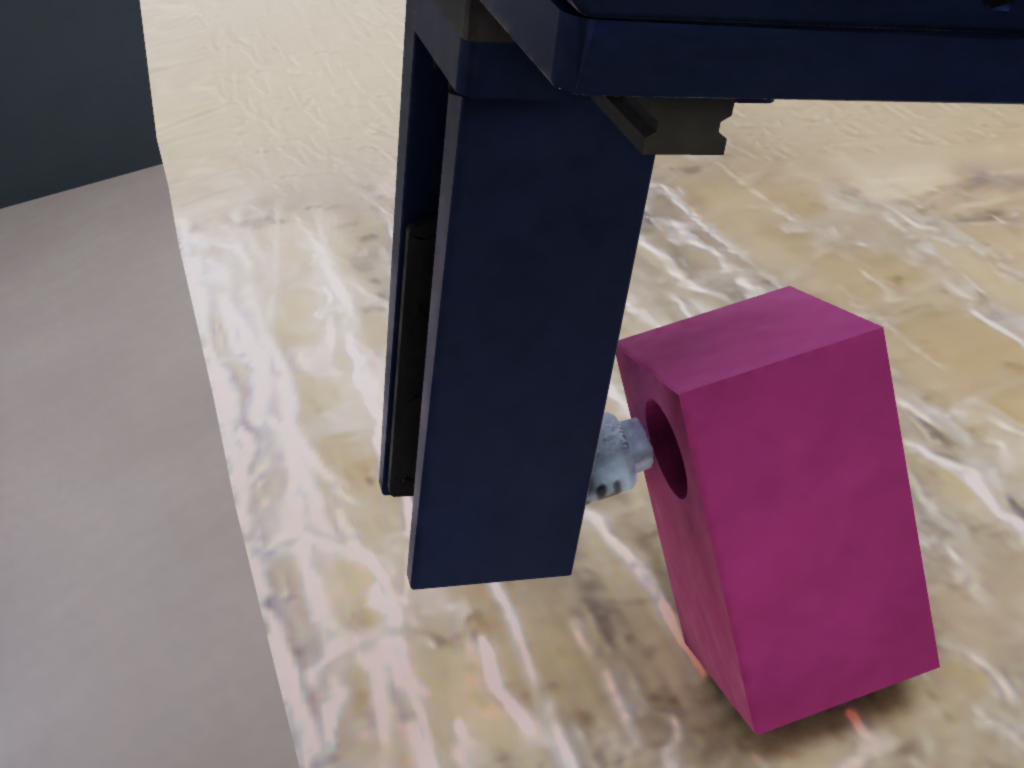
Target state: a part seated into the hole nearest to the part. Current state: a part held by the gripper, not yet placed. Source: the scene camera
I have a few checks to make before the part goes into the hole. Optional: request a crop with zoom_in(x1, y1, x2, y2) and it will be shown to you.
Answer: zoom_in(550, 340, 760, 550)
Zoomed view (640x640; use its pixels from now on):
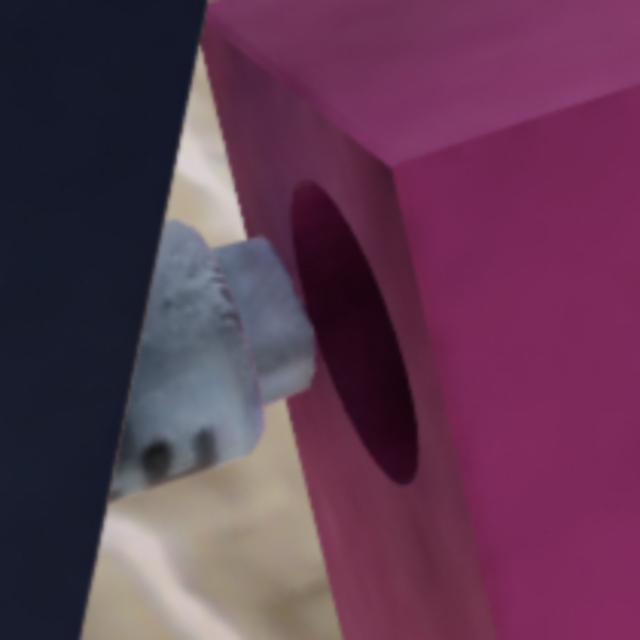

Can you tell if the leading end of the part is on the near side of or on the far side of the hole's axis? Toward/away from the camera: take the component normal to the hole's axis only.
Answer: Far side

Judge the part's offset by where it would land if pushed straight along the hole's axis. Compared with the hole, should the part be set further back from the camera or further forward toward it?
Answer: Further forward
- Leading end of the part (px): (292, 309)
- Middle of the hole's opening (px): (353, 332)
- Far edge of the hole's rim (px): (317, 343)
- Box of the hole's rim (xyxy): [291, 179, 418, 485]
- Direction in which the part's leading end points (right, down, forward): [0.95, -0.30, 0.13]
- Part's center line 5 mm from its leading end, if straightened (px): (208, 337)
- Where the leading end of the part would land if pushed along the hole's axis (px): (317, 301)
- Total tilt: 1°
